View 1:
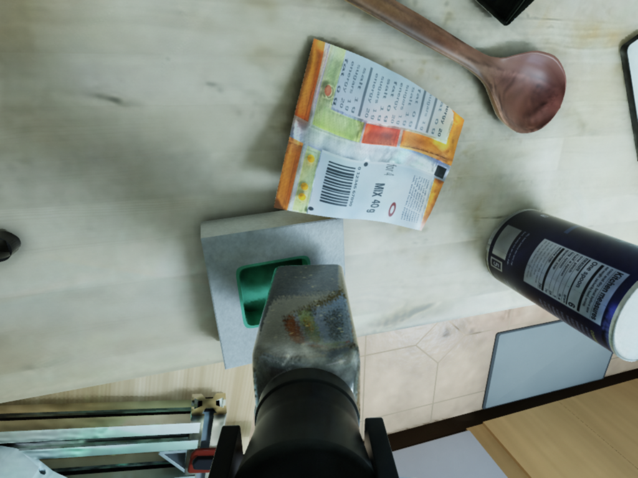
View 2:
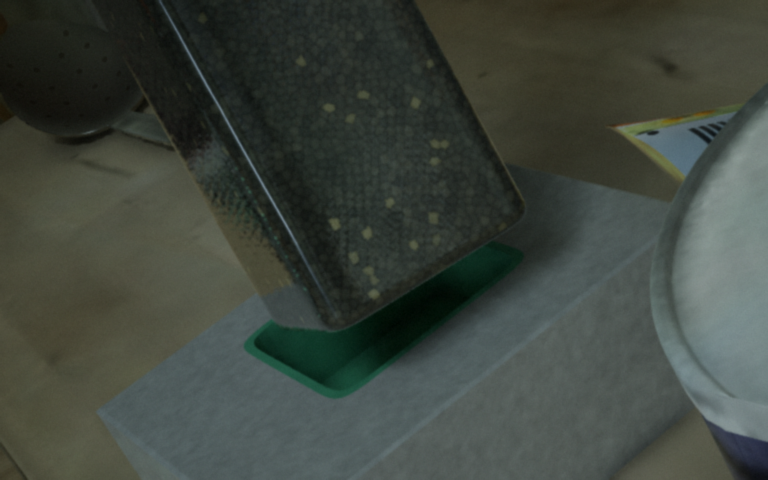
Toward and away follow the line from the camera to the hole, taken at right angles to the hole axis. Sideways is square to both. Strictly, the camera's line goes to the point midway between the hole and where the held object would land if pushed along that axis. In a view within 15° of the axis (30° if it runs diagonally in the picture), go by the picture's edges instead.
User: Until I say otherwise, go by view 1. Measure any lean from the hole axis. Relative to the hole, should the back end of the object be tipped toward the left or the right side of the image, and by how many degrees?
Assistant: Toward the right side, 13 degrees
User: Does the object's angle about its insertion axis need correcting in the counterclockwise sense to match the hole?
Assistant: Yes.
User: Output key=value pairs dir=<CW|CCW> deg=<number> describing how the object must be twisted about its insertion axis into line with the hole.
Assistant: dir=CCW deg=2
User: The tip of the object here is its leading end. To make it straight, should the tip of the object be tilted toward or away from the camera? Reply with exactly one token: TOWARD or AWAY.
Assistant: TOWARD
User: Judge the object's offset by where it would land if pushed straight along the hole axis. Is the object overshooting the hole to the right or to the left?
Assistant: right
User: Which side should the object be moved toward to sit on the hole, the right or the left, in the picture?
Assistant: left
